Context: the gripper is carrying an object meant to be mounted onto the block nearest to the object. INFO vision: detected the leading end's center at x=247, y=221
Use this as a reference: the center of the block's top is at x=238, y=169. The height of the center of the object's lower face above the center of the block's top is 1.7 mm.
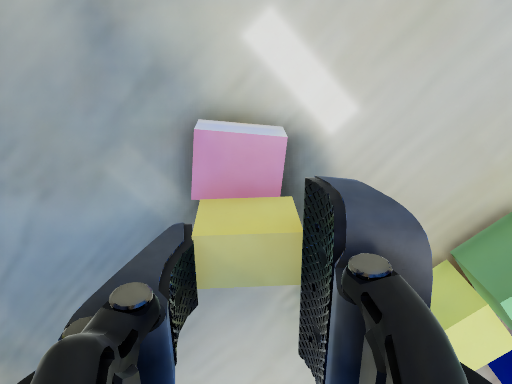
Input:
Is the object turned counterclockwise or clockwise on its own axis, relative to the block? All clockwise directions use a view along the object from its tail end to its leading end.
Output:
counterclockwise
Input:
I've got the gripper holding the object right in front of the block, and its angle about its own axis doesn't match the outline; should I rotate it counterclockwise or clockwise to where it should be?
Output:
Rotate it 7° clockwise.
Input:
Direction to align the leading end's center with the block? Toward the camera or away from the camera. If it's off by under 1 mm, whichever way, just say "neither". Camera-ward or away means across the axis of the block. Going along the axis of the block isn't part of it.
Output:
toward
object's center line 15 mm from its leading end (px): x=247, y=242
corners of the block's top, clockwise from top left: x=193, y=128, x=288, y=136, x=279, y=206, x=190, y=199
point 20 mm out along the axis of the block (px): x=237, y=191
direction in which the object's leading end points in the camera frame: [-0.03, -0.36, 0.93]
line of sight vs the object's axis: 25°
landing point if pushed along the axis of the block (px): x=246, y=218
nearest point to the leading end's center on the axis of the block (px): x=238, y=170
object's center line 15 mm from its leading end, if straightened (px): x=247, y=242
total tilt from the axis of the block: 0°
